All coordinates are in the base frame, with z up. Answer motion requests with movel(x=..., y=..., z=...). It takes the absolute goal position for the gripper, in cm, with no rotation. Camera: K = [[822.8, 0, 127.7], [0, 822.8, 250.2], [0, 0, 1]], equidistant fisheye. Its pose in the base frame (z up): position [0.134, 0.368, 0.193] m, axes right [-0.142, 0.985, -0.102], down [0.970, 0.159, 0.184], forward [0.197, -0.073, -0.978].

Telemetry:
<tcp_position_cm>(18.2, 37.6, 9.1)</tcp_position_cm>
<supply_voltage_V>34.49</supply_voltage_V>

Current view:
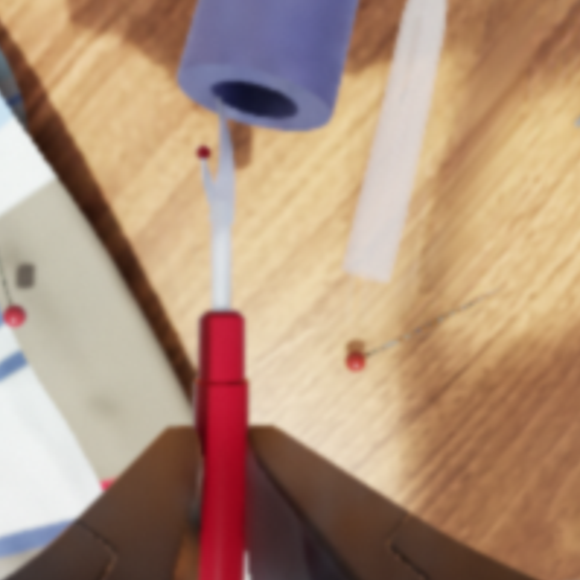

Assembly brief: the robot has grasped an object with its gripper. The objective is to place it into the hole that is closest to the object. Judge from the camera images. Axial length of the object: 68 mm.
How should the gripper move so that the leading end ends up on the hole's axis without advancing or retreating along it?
movel(x=18.3, y=38.0, z=9.1)
